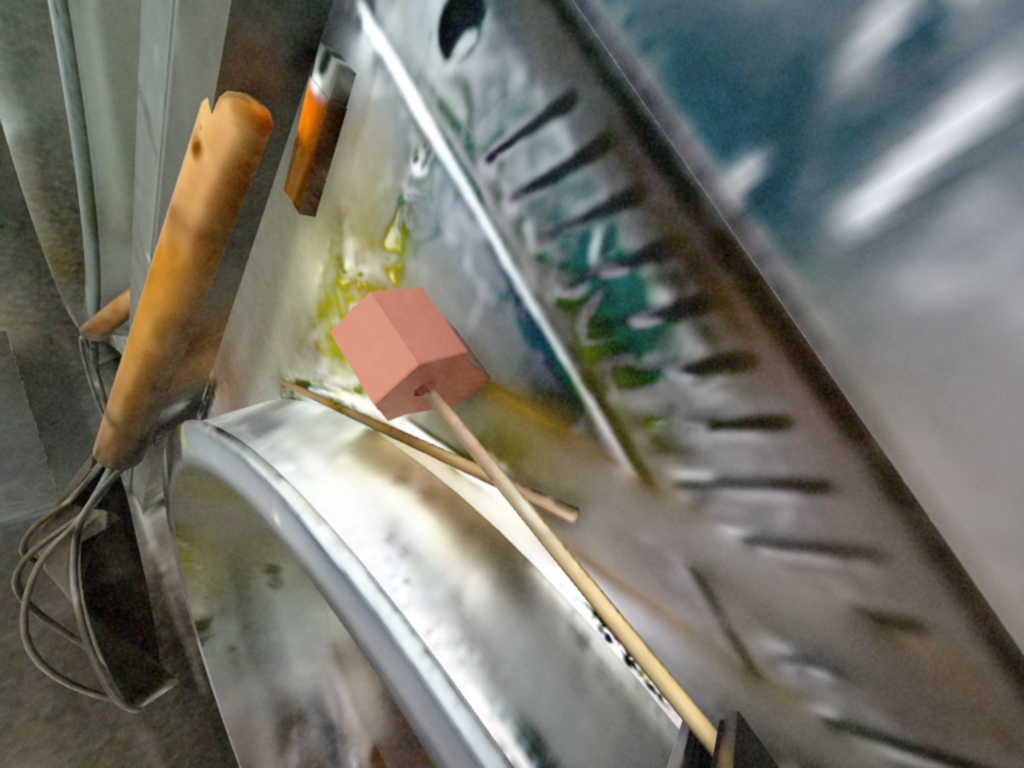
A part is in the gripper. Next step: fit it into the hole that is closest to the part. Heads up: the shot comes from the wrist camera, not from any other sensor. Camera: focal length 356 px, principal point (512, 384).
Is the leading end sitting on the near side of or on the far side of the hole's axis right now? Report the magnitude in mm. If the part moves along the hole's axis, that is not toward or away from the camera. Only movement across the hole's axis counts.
0.3 mm to the far side
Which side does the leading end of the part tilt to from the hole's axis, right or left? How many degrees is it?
6° left
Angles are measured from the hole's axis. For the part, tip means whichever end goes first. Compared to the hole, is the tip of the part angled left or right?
Left.
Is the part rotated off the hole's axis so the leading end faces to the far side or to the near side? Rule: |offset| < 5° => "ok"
ok
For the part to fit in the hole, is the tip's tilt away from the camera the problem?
No
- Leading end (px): (429, 392)
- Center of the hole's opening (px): (426, 387)
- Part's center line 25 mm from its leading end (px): (474, 448)
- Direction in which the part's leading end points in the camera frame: [-0.65, -0.74, 0.17]
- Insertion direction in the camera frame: [-0.57, -0.78, 0.24]
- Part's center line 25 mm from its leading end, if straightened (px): (468, 452)
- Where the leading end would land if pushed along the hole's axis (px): (426, 388)
